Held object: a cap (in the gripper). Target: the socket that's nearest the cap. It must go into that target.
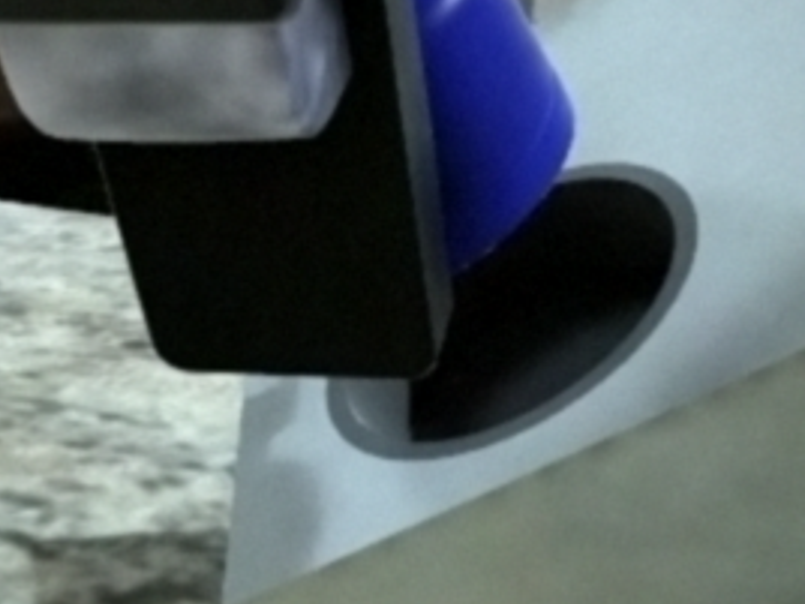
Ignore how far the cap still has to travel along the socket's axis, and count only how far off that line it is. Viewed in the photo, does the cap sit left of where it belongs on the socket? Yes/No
Yes
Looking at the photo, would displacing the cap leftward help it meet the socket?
No
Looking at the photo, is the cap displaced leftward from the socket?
Yes
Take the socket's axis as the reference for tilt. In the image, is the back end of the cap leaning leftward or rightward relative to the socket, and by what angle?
Rightward, 3°
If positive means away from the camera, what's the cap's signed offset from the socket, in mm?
-1.0 mm
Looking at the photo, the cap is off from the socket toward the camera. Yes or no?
Yes
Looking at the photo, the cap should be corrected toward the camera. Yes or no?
No
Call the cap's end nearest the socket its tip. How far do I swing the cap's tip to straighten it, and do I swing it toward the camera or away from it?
3°, toward the camera
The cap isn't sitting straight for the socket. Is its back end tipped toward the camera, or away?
Toward
